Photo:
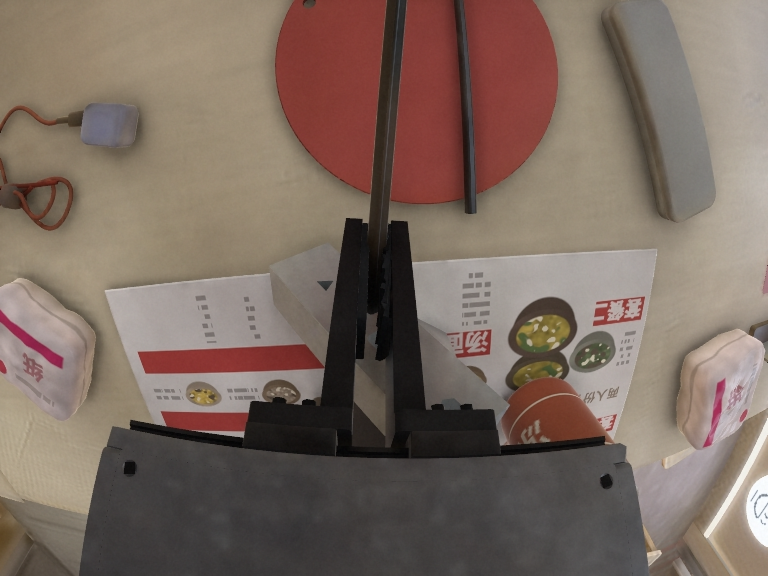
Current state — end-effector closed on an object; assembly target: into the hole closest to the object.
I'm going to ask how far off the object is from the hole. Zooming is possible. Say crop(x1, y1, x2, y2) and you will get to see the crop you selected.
crop(290, 260, 420, 390)
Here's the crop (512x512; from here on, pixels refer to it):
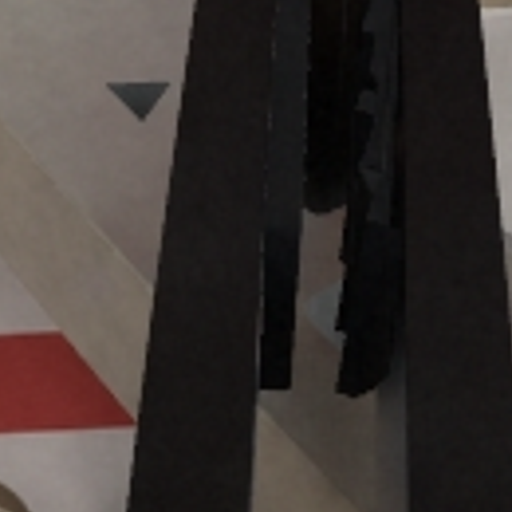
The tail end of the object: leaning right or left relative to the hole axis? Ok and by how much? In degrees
left, 1.5 degrees
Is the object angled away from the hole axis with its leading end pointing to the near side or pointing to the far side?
near side
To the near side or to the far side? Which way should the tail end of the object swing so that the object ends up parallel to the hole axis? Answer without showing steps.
near side
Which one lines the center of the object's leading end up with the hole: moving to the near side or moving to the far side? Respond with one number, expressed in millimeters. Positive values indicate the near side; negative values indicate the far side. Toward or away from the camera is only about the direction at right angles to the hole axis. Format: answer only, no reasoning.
3
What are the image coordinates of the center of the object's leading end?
[322, 193]
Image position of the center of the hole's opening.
[357, 313]
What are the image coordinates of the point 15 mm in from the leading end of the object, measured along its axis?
[331, 72]
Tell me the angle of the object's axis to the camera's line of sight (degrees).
52.4 degrees
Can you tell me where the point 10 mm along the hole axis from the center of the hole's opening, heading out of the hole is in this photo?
[366, 252]
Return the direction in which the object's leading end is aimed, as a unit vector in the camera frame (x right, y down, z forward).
[-0.08, 0.82, 0.56]
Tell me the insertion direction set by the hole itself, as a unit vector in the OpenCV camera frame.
[-0.09, 0.74, 0.67]
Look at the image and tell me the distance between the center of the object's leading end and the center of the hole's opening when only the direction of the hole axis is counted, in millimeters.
15 mm
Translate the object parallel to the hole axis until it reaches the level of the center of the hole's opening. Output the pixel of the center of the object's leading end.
[312, 287]
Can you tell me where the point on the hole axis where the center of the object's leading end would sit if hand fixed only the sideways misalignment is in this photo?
[370, 220]
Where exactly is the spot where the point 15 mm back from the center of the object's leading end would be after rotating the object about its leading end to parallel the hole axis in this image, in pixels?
[333, 85]
